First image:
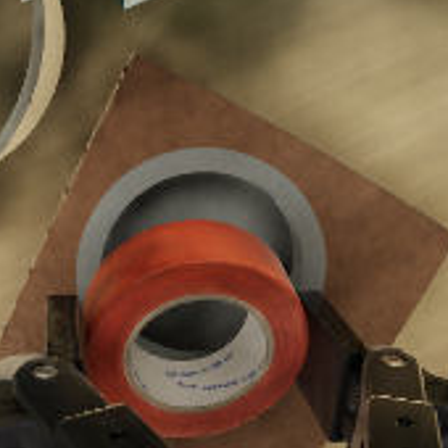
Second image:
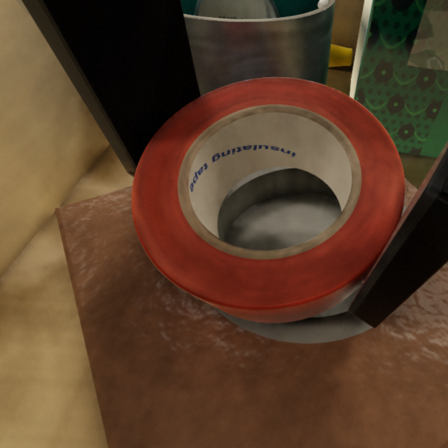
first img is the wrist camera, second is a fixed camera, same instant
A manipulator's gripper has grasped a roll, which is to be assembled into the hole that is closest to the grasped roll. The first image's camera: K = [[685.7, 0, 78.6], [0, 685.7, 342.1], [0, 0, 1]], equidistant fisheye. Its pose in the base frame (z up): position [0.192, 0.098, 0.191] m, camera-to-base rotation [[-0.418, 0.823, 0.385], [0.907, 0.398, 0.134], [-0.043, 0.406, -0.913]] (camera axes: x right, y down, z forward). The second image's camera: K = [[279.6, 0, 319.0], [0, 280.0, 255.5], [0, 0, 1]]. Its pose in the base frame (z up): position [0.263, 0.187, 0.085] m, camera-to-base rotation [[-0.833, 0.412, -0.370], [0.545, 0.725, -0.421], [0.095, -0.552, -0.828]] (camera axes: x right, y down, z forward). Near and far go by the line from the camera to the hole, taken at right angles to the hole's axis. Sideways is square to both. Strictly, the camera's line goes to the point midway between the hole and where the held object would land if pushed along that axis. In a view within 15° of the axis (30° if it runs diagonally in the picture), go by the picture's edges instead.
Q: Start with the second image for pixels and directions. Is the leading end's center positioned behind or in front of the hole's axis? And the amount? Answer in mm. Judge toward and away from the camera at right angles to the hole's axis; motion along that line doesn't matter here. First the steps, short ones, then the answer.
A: The second image: leading end at x=280, y=219, hole at x=308, y=229
The first image: leading end at x=187, y=311, hole at x=203, y=274
Let g be the gap along the axis, d the offset away from the second image's camera, and s the offset to the right in the second image
s ≈ -7.9 mm
In the second image it looks 1.9 mm out along the axis: 0.63 g + 0.77 d + 0.06 s = 1.9
In the first image it looks 7.1 mm out along the axis: 0.34 g - 0.93 d - 0.14 s = 7.1
Solving: g = 8.0 mm, d = -3.5 mm
Answer: in front, 3.5 mm
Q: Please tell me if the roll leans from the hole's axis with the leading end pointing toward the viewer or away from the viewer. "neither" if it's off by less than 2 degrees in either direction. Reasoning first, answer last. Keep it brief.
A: Leading end at x=280, y=219
10 mm back along its center line: x=275, y=198
If it were straight, that would be at x=279, y=190
The difference has a component of 7.3 px toward the viewer
At about 3.12 px/mm, that's 7.3 / 3.12 = 2.3 mm
Its back end leans asin(2.3 / 10) = 13° that way, so its leading end points away from the viewer
Answer: away
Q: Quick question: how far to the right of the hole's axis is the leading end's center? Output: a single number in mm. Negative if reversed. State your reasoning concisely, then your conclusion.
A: Leading end at x=280, y=219, hole at x=308, y=229
Gap along the axis ≈ 8.0 mm
Pushed straight in, it lands at x=281, y=237
Its miss has a component of 27.5 px to the left
Scale that way ≈ 3.47 px/mm
Offset = 27.5 / 3.47 = 7.9 mm
Answer: -7.9
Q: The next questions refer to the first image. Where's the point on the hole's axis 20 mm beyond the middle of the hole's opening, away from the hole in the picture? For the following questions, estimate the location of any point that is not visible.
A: x=214, y=301
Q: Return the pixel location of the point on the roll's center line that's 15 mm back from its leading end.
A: x=196, y=347
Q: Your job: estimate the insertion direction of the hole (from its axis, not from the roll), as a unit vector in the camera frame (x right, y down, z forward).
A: [0.04, -0.41, 0.91]
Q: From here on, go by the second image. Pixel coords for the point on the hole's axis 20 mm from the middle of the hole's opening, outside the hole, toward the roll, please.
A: x=314, y=175
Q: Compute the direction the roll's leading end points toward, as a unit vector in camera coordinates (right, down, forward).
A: [-0.02, 0.34, 0.94]
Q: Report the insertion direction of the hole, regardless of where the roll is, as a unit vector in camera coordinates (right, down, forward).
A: [-0.09, 0.55, 0.83]
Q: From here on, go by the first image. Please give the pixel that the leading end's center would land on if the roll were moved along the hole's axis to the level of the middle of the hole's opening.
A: x=184, y=300
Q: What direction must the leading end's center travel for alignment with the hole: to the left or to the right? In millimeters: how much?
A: right, 7.0 mm
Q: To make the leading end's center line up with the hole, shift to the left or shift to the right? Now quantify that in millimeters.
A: right, 7.0 mm
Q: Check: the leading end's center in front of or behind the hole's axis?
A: behind
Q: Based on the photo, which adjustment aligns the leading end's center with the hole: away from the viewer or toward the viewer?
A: toward
